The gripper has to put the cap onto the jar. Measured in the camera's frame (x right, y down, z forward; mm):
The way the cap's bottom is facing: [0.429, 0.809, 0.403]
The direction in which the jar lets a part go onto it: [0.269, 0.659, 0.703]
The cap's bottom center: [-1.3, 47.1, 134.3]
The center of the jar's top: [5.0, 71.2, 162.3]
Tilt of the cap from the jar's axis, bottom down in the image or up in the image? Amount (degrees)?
18.3° down
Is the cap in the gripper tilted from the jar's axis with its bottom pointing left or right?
Right
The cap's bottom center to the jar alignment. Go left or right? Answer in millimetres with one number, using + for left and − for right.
3.8
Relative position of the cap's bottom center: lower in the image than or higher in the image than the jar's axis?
Lower
